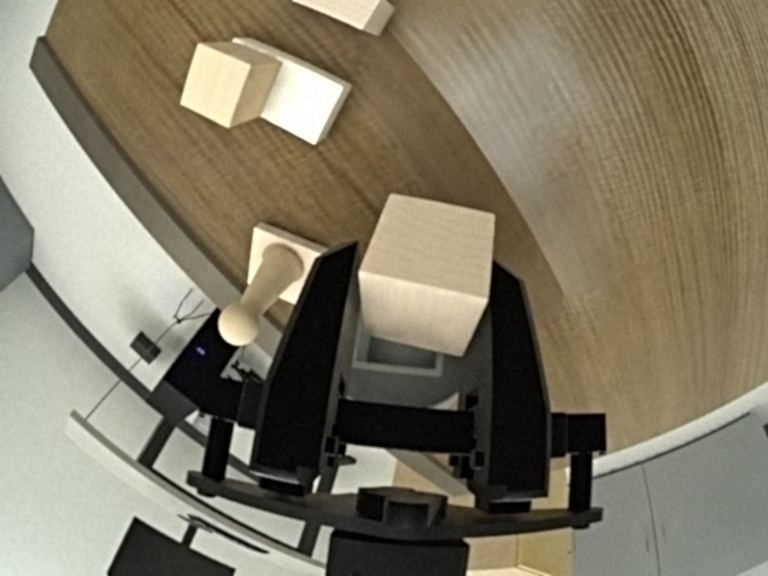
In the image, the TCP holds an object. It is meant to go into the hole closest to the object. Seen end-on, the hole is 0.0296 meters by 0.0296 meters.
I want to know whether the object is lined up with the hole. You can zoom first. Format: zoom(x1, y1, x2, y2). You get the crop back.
zoom(290, 200, 500, 410)
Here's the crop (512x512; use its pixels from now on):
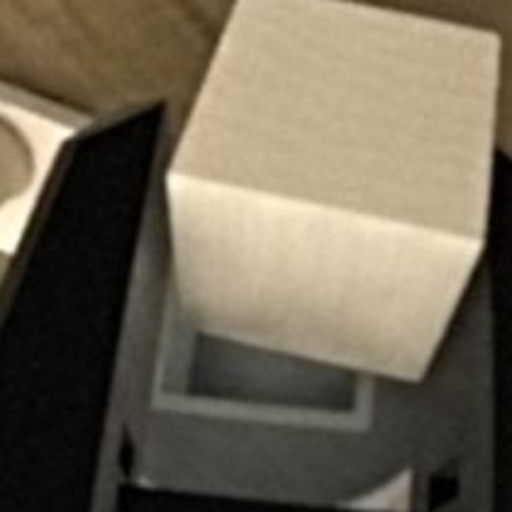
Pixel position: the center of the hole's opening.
(268, 311)
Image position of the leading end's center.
(323, 256)
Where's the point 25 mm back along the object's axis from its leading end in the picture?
(347, 116)
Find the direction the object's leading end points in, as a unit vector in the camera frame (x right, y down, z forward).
[0.00, 0.58, 0.81]
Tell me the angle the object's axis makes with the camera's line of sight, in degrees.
33 deg
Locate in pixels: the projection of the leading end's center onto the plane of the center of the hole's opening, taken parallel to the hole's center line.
(332, 330)
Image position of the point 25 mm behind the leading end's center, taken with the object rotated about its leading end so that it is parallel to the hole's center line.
(310, 153)
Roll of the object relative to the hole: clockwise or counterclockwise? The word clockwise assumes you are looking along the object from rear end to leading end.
clockwise
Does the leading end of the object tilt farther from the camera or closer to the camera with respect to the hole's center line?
closer
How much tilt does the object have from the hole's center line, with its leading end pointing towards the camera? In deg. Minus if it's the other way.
8
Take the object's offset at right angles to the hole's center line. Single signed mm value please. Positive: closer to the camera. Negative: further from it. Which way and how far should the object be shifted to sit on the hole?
-5
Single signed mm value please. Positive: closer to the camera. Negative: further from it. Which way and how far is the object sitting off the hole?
5
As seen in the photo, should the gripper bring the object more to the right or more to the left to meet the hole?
It should bring it more to the left.
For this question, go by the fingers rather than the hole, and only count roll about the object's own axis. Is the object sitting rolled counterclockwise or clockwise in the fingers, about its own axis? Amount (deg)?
clockwise, 9 deg
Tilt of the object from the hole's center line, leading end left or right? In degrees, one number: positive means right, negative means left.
-10
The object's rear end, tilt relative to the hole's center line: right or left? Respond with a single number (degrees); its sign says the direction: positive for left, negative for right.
-10
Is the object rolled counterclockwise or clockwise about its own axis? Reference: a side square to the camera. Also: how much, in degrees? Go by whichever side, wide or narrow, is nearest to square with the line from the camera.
clockwise, 3 deg
